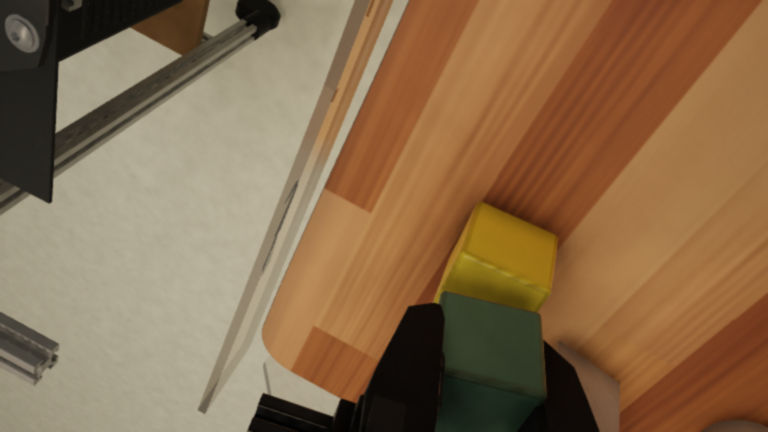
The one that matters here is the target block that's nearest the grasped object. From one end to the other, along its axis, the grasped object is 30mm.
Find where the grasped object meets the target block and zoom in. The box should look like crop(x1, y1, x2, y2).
crop(320, 132, 620, 432)
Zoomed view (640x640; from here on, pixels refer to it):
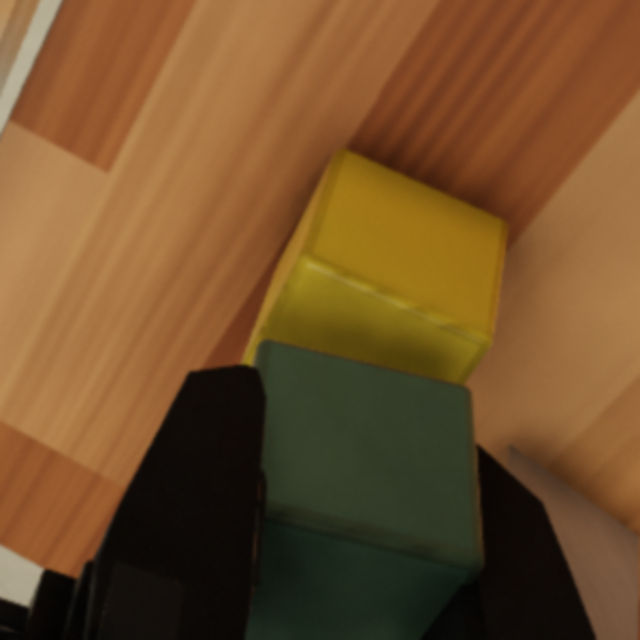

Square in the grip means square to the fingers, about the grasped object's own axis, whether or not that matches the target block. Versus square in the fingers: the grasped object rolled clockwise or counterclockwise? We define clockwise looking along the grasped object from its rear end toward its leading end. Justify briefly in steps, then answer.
Across its leading end, its midline runs from (237, 407) to (443, 457)
Square in the fingers, that would run from (241, 398) to (438, 466)
So it's rolled about 8° counterclockwise
=> Counterclockwise

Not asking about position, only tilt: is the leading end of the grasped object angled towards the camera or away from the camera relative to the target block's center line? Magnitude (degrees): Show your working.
If it were straight, the grasped object would be seen about 45° from end-on
It's seen about 45° from end-on
Its rear end leans 45 - 45 = 0°
=> 0 deg

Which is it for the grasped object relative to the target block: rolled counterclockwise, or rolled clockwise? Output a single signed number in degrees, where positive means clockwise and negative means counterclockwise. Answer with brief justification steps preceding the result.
Across its leading end, its midline runs from (237, 407) to (443, 457)
Matched to the target block, that would run from (241, 397) to (437, 466)
So it's rolled about 8° counterclockwise
=> -8

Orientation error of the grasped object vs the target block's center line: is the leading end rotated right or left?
Left

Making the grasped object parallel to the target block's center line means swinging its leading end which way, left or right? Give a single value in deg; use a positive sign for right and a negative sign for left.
+8

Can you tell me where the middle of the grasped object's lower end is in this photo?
(340, 432)

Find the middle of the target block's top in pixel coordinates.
(356, 366)

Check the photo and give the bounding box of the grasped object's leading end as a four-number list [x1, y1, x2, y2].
[217, 330, 475, 525]

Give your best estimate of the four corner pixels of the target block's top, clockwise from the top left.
(299, 255), (495, 344), (408, 469), (230, 387)

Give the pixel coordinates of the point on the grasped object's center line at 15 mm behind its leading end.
(334, 518)

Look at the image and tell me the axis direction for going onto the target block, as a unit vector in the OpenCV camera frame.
[0.31, -0.54, 0.78]

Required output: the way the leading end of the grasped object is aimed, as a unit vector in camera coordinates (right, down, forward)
[0.17, -0.56, 0.81]

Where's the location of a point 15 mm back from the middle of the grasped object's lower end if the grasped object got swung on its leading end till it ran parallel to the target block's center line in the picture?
(317, 515)
